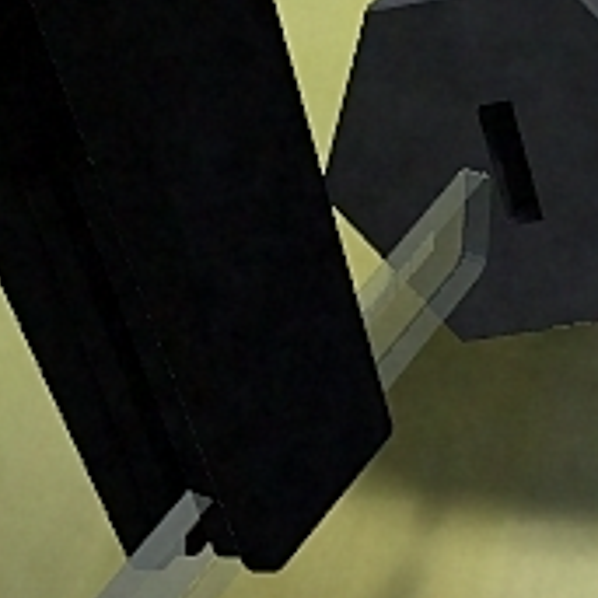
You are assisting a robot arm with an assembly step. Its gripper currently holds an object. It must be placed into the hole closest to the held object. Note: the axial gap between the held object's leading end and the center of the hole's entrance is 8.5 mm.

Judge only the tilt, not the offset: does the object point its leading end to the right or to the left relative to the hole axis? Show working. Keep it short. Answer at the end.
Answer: Leading end at (477, 214)
50 mm back along its center line: (251, 485)
If it were straight, that would be at (314, 404)
The difference has a component of 75.9 px to the left
At about 10.29 px/mm, that's 75.9 / 10.29 = 7.4 mm
Its back end leans asin(7.4 / 50) = 9° that way, so its leading end points to the right
Answer: Right
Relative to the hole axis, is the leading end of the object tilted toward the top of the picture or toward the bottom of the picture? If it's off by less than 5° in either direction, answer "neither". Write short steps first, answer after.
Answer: Leading end at (477, 214)
50 mm back along its center line: (251, 485)
If it were straight, that would be at (314, 404)
The difference has a component of 94.7 px toward the bottom of the picture
At about 9.84 px/mm, that's 94.7 / 9.84 = 9.6 mm
Its back end leans asin(9.6 / 50) = 11° that way, so its leading end points toward the top of the picture
Answer: Up
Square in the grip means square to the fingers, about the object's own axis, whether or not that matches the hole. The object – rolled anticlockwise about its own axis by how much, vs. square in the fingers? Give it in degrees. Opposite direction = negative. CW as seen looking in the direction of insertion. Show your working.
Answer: Across its leading end, its midline runs from (465, 210) to (489, 218)
Square in the fingers, that would run from (465, 214) to (488, 213)
So it's rolled about 21° clockwise
Answer: -21
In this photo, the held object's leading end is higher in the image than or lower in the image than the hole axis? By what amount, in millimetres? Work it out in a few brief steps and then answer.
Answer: Leading end at (477, 214), hole at (509, 163)
Gap along the axis ≈ 8.5 mm
Pushed straight in, it lands at (501, 186)
Its miss has a component of 23.7 px toward the bottom of the picture
Scale that way ≈ 8.84 px/mm
Offset = 23.7 / 8.84 = 2.7 mm
Answer: 2.7 mm lower
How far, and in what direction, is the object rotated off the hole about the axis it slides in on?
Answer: 23 degrees clockwise
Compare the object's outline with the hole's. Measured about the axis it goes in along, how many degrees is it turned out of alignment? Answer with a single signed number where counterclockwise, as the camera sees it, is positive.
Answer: -23 degrees
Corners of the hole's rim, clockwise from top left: (475, 105), (510, 100), (543, 220), (509, 225)
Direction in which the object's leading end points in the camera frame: [0.33, -0.52, 0.79]
